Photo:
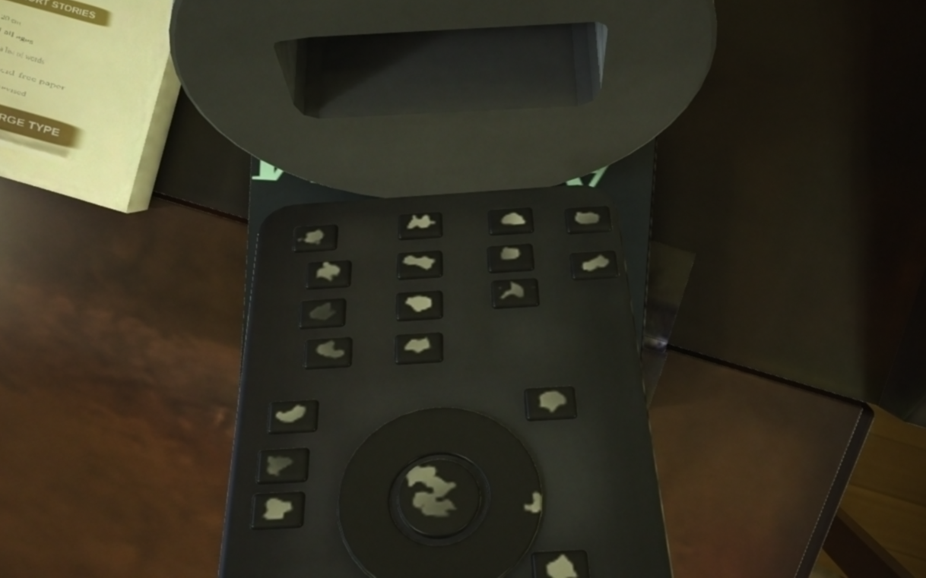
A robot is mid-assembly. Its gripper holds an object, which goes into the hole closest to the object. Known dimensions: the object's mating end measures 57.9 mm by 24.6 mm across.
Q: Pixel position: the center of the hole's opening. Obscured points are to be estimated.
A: (443, 73)
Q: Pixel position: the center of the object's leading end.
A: (440, 234)
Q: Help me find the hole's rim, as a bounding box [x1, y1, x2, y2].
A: [270, 21, 608, 119]
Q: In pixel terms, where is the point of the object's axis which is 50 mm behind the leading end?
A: (445, 507)
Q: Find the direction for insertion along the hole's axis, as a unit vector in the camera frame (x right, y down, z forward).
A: [-0.01, -0.91, 0.42]
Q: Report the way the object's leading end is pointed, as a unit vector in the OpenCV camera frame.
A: [-0.01, -0.80, 0.60]
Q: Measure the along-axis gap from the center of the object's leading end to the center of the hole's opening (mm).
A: 34 mm
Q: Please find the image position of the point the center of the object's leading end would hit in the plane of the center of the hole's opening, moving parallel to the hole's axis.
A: (438, 72)
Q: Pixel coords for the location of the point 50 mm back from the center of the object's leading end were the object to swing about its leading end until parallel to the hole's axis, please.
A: (444, 530)
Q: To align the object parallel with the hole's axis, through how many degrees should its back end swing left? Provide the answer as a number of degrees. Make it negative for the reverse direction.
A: 0
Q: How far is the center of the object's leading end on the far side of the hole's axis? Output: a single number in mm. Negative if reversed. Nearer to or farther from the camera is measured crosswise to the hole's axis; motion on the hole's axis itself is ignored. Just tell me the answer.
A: 0
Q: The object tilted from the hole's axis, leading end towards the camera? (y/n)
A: No
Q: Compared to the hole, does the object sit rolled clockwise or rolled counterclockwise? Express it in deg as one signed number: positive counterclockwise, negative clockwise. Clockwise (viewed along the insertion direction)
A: +1
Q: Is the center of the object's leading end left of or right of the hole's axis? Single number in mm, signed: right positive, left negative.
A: -1
